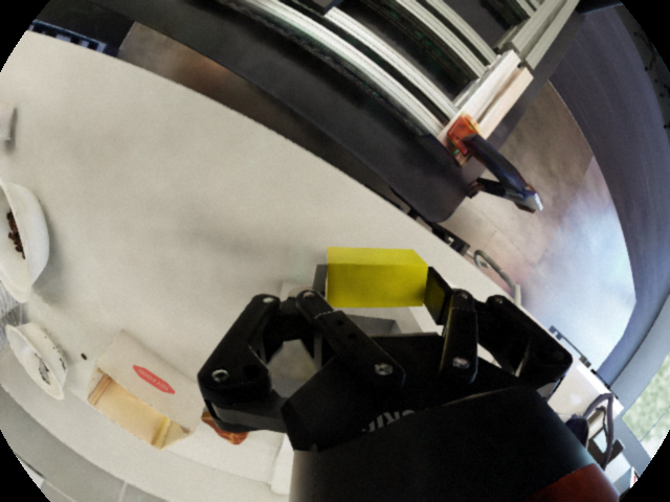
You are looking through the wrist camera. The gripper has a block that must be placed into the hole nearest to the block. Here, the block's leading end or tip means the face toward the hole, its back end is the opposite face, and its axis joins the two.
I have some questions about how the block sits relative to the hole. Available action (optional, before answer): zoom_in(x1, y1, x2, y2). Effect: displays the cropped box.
zoom_in(280, 210, 440, 370)
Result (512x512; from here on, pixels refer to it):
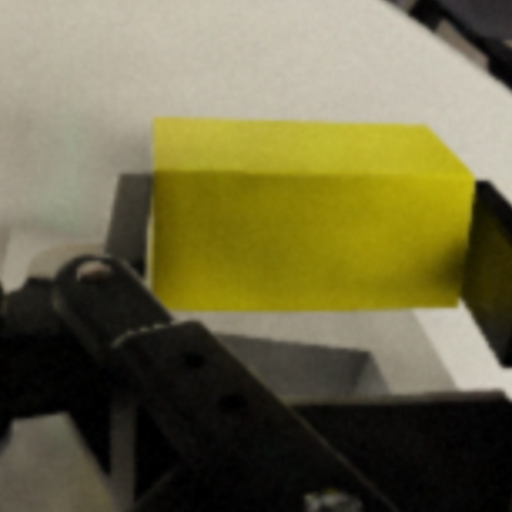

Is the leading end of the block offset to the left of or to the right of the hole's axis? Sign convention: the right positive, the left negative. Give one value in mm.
0

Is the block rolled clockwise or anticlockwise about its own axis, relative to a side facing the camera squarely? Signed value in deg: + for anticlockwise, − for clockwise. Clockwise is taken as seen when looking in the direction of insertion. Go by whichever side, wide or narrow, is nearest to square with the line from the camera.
12

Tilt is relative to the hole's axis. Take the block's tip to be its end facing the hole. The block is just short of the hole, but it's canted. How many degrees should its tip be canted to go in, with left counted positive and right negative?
+11°

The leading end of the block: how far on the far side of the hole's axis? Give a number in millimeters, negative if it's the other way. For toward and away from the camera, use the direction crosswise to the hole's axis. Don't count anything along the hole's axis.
0

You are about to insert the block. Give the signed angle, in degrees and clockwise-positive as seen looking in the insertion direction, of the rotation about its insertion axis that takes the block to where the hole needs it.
-4°

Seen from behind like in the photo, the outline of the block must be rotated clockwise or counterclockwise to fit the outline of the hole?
counterclockwise
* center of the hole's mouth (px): (263, 376)
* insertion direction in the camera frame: [-0.22, 0.91, 0.34]
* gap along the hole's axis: 26 mm
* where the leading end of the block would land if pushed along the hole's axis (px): (263, 376)
